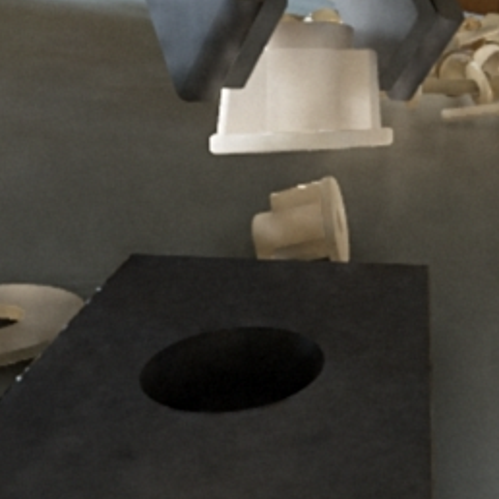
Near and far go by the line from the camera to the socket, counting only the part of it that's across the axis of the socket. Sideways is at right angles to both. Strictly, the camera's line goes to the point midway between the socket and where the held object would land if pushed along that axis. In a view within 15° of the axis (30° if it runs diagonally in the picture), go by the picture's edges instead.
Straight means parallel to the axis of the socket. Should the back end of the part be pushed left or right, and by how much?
Right, 7.5°
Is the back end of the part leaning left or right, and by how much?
Left, 7.5°
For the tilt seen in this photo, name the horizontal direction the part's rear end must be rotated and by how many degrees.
Right, 7.5°
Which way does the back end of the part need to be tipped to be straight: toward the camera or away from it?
The back end needs to be tipped toward the camera.
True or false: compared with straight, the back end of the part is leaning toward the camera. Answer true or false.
false
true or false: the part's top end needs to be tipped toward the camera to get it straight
true
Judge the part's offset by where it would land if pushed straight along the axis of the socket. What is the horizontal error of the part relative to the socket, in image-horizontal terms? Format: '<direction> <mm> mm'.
right 4.3 mm
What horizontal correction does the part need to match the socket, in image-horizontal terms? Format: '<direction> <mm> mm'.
left 4.3 mm
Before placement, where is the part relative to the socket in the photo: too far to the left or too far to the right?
It's too far to the right.
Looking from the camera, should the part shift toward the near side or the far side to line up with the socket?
Far side
